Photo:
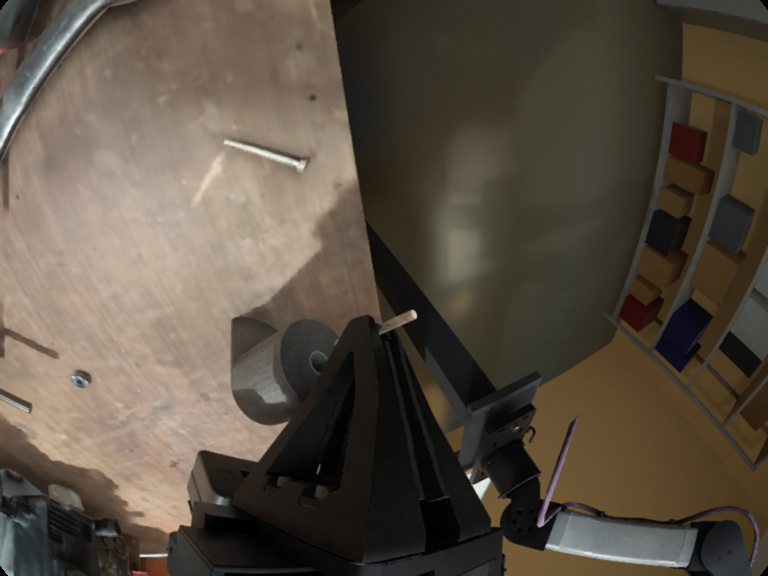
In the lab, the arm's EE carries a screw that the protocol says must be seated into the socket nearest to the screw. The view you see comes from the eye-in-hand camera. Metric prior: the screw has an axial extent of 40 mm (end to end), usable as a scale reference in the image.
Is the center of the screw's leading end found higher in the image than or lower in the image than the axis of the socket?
higher
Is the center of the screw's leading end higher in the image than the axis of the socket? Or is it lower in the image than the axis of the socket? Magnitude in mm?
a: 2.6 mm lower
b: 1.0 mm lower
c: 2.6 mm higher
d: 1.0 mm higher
c
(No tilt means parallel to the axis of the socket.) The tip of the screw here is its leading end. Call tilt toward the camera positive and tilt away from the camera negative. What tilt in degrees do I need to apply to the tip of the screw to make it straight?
+7.1°
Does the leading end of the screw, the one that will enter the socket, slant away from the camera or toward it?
away
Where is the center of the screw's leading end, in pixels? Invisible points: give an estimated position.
[340, 346]
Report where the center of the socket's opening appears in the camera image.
[319, 363]
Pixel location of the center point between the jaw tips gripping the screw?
[372, 328]
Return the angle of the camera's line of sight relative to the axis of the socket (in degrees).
44.5°
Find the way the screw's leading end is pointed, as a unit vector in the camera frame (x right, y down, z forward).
[-0.70, 0.39, 0.60]
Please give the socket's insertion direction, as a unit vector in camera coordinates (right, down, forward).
[-0.76, 0.43, 0.49]
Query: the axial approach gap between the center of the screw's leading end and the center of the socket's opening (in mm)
17.1 mm
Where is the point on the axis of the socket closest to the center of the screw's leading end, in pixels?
[345, 351]
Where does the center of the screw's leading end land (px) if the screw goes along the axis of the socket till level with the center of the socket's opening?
[314, 358]
